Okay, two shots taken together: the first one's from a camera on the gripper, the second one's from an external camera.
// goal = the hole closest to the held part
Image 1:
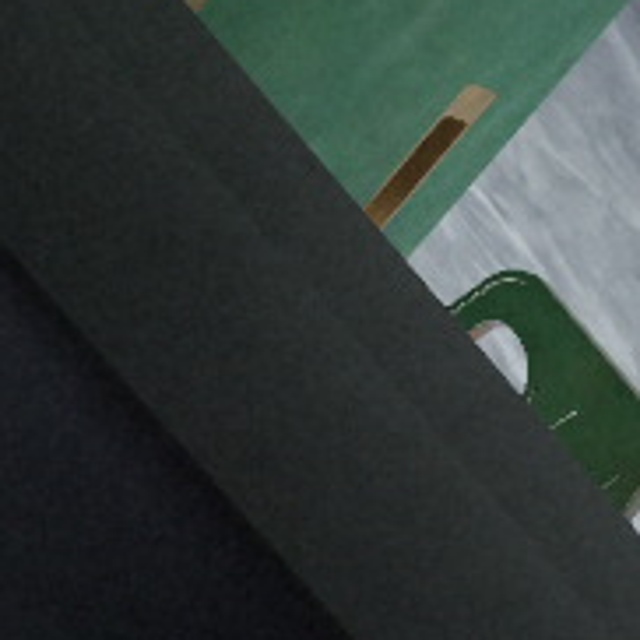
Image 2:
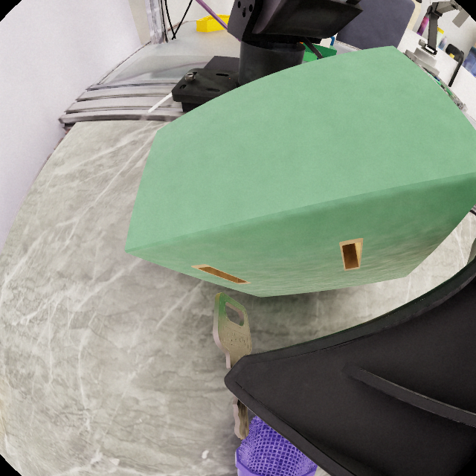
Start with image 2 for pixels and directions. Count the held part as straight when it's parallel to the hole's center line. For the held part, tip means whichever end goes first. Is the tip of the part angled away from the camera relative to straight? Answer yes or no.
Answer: yes
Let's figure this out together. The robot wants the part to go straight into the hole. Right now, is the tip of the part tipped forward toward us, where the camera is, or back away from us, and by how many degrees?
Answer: Back away from us, 17 degrees.
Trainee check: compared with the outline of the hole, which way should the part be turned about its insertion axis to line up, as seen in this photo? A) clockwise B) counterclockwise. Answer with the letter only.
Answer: B
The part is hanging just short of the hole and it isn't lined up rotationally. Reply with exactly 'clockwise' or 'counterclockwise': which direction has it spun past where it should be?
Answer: clockwise
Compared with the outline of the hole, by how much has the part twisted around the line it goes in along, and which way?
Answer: Clockwise, 2°.
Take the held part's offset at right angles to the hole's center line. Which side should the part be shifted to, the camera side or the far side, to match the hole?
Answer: The far side, 0.7 mm.
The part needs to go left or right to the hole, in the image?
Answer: Left
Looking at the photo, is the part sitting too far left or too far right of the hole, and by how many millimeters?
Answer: Too far right, 2.7 mm
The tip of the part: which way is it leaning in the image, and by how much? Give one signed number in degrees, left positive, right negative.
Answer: 4°
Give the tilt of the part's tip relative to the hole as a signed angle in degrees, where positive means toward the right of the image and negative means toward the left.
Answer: -4°
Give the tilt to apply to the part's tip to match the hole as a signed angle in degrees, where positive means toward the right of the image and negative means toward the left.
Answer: +4°
